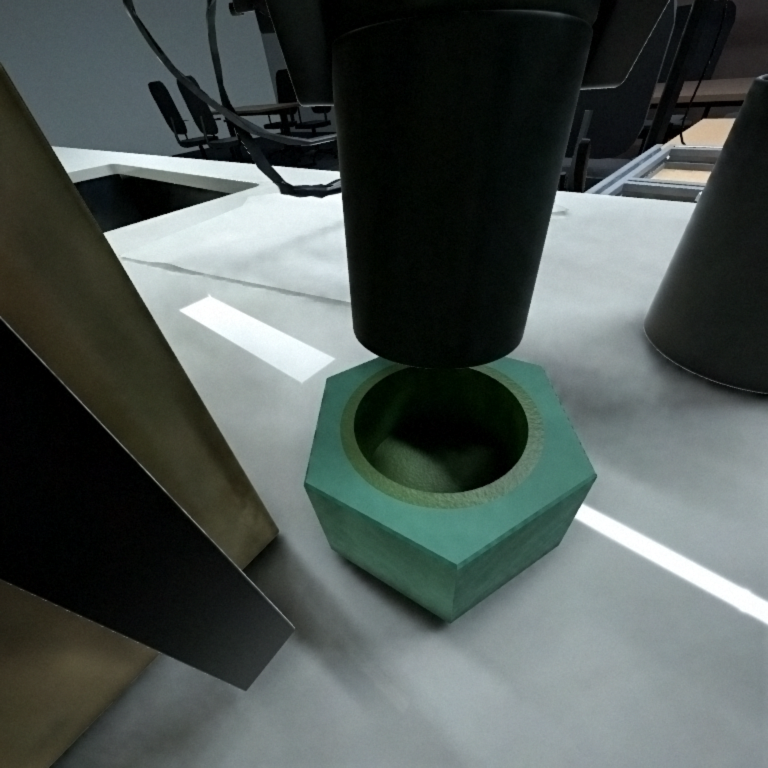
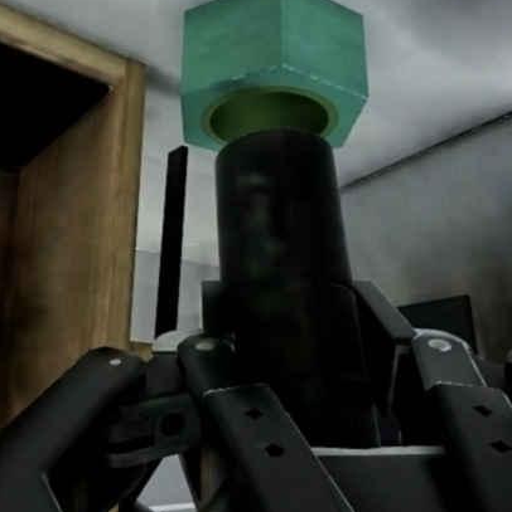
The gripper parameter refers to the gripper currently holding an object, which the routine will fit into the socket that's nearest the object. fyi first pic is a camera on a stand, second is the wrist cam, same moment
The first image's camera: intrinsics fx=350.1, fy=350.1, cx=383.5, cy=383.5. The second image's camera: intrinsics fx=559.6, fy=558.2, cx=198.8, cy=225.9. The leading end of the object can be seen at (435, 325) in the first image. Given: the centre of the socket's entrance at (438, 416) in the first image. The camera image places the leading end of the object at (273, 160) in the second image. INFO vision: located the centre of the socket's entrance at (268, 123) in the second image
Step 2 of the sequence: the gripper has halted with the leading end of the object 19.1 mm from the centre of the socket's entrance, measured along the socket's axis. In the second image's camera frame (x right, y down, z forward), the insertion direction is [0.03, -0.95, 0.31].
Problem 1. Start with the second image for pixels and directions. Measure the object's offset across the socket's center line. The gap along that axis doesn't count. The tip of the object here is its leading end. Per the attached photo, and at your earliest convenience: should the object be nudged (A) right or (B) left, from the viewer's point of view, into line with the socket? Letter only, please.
B
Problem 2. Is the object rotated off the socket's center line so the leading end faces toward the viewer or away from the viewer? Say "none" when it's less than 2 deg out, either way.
Away
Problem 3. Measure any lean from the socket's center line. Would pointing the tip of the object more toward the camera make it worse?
No
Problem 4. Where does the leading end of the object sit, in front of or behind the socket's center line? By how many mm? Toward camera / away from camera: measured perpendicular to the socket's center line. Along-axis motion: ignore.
10.5 mm in front
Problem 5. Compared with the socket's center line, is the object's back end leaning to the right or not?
Yes
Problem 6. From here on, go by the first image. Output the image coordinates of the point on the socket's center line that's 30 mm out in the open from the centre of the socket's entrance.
(440, 306)
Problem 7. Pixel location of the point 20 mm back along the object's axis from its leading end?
(442, 231)
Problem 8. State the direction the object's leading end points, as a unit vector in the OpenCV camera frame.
[0.03, 0.81, 0.58]
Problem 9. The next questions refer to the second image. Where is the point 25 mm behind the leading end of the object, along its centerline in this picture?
(280, 232)
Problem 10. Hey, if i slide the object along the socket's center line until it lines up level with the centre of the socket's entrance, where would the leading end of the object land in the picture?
(272, 107)
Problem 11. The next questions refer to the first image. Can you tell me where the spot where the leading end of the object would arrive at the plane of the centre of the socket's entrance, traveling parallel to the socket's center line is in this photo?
(435, 387)
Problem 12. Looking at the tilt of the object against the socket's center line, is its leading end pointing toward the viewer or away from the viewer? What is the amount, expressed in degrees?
6 deg toward
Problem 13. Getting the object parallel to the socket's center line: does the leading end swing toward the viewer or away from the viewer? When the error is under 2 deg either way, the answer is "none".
Away
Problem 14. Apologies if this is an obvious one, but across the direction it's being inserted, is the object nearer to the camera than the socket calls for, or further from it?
further
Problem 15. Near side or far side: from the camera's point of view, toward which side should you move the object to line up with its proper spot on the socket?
Near side
